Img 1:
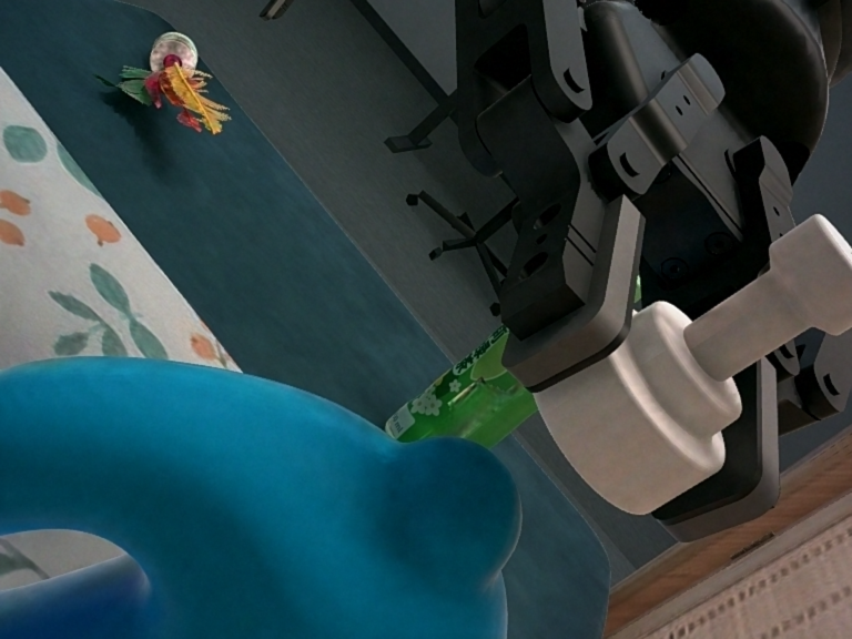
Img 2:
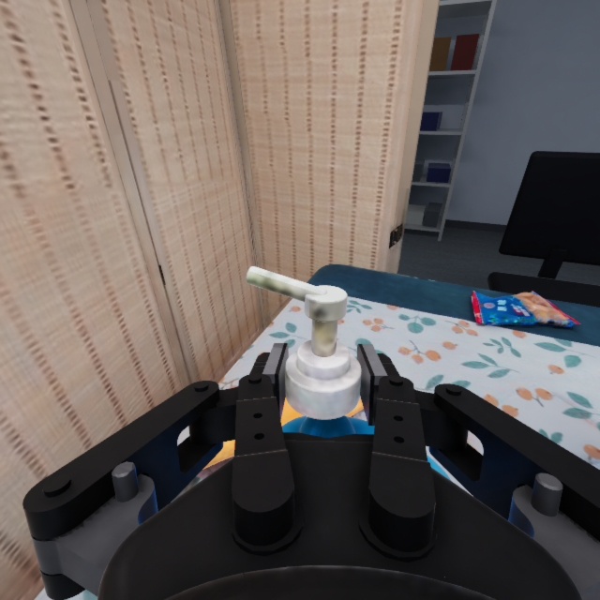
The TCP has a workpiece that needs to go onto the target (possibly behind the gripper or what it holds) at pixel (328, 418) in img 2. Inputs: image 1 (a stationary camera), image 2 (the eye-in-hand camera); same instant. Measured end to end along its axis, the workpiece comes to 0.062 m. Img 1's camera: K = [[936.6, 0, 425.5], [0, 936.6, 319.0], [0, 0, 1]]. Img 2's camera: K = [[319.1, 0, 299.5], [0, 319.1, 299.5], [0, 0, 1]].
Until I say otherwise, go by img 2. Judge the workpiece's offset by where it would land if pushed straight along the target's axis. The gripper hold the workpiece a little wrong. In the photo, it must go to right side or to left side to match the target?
Right side
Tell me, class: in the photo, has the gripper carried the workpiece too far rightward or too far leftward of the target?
It has carried it too far leftward.
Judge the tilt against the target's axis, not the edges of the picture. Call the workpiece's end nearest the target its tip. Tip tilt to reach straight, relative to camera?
7° away from the camera.
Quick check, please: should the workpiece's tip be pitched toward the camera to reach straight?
No
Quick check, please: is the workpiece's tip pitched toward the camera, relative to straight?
Yes
